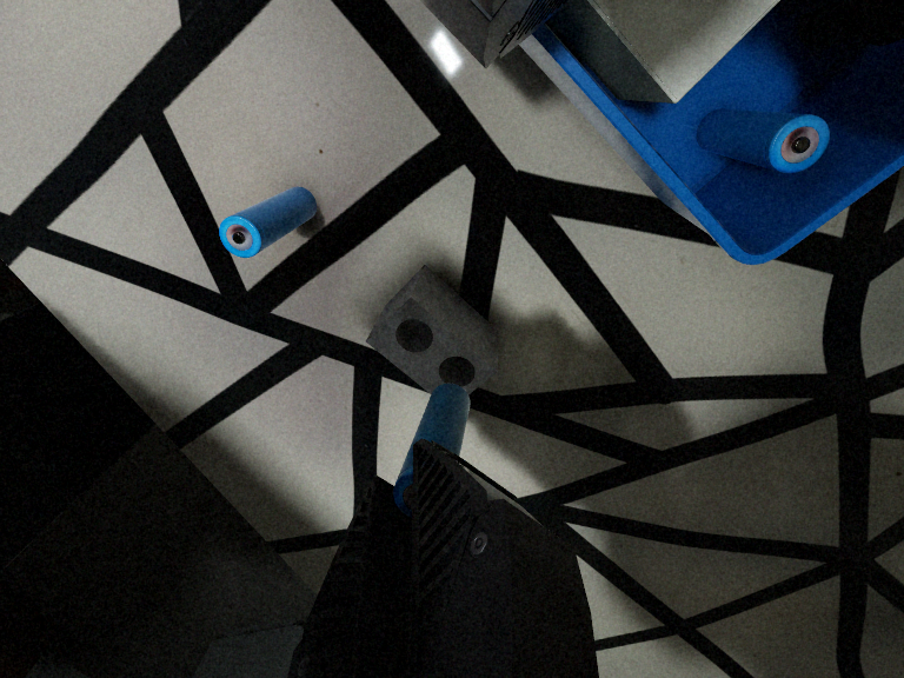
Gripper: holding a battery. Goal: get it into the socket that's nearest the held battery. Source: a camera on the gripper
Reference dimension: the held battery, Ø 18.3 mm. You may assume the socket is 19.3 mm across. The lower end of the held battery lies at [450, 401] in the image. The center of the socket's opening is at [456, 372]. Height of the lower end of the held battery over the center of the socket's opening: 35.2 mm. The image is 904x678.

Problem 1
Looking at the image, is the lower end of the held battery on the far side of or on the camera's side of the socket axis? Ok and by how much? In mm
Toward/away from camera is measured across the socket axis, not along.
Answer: 7 mm to the camera's side

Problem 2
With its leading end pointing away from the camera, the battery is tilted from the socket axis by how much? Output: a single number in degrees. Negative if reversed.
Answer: +9

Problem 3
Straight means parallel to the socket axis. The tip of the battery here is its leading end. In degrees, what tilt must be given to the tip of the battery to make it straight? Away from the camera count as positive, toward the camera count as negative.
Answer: -9°

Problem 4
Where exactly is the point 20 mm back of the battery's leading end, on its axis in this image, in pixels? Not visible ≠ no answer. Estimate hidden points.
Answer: [443, 423]

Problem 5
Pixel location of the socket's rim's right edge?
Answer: [474, 375]

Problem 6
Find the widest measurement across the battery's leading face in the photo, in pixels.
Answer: 40

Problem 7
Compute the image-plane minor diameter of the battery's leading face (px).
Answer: 36

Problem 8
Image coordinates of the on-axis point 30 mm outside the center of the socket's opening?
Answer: [451, 406]

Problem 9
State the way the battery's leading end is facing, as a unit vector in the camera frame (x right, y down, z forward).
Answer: [0.13, -0.33, 0.94]

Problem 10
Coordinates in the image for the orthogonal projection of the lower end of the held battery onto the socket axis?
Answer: [450, 413]

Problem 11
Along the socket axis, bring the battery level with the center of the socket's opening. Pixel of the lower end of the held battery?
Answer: [457, 360]
